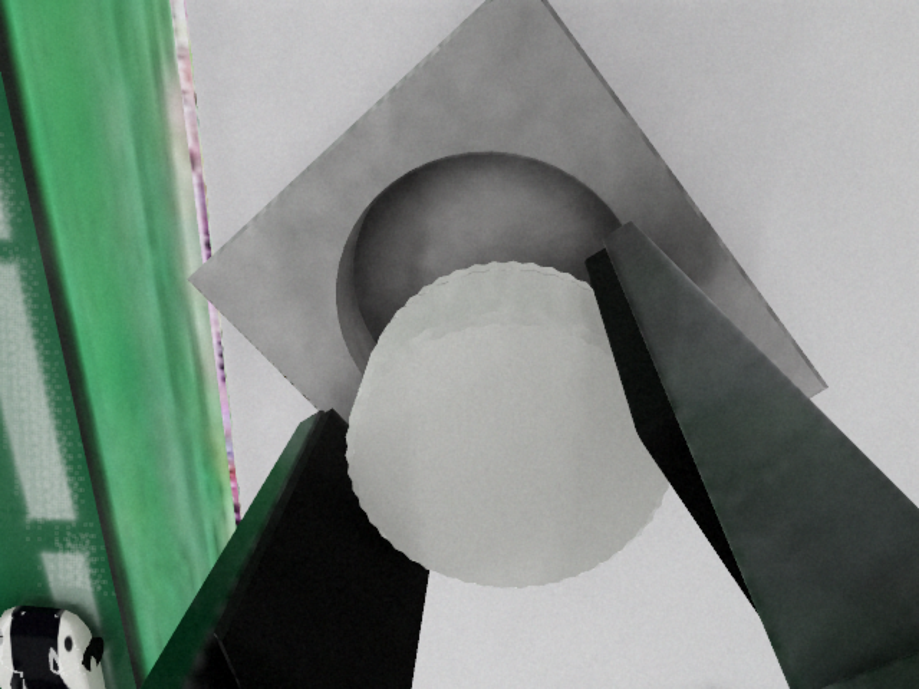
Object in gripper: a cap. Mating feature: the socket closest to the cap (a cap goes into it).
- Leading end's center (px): (507, 392)
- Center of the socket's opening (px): (486, 308)
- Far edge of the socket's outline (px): (474, 439)
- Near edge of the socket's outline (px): (500, 151)
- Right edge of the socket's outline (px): (640, 322)
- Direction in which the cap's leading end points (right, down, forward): [0.06, -0.41, 0.91]
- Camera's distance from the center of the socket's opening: 10.0 cm
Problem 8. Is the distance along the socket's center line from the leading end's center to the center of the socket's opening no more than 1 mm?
No
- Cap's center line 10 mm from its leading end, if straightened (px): (504, 428)
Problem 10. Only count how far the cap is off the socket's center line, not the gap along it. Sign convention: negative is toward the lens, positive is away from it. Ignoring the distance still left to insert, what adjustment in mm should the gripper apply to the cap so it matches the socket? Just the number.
-10
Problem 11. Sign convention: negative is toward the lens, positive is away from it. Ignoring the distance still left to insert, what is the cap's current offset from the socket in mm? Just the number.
10
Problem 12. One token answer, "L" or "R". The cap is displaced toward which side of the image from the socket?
R
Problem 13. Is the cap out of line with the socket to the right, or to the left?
right
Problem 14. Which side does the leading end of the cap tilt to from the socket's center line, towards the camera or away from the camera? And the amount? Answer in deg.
0°
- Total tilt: 2°
